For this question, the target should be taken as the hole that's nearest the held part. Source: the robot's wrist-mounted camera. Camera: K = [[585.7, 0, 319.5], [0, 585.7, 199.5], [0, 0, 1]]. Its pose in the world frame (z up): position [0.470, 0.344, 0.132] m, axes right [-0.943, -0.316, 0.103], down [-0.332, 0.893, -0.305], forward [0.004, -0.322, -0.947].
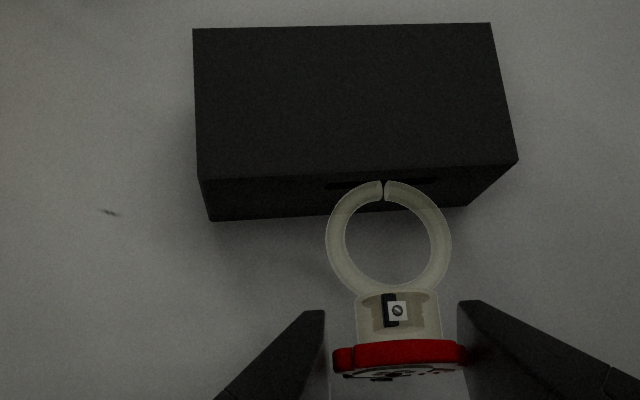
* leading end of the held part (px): (382, 182)
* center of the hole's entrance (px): (382, 183)
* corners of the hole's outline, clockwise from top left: (326, 182), (440, 176), (434, 183), (324, 190)
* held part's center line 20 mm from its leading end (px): (394, 288)
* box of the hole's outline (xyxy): [324, 176, 440, 190]
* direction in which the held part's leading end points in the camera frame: [-0.07, -0.93, 0.36]
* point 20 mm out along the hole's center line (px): (395, 280)
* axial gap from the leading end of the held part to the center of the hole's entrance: 3 mm
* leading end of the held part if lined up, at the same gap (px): (384, 197)
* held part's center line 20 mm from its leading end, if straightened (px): (396, 289)
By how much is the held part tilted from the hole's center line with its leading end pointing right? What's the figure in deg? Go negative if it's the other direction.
+1
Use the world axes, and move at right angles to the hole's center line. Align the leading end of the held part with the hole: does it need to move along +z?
no
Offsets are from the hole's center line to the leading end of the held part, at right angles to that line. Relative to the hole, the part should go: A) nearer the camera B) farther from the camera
B
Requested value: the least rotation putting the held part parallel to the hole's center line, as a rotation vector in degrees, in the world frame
[-3, -2, 2]
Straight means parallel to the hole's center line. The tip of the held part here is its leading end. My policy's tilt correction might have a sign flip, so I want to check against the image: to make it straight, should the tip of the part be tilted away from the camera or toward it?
The tip should be tilted toward the camera.
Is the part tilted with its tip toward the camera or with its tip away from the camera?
It's tilted 4° with its tip away from the camera.
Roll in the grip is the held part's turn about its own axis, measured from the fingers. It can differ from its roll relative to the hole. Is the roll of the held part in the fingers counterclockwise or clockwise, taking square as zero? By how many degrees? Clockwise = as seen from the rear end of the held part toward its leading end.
12 degrees clockwise
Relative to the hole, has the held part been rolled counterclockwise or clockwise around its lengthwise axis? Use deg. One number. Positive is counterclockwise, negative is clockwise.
-3
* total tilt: 4 degrees
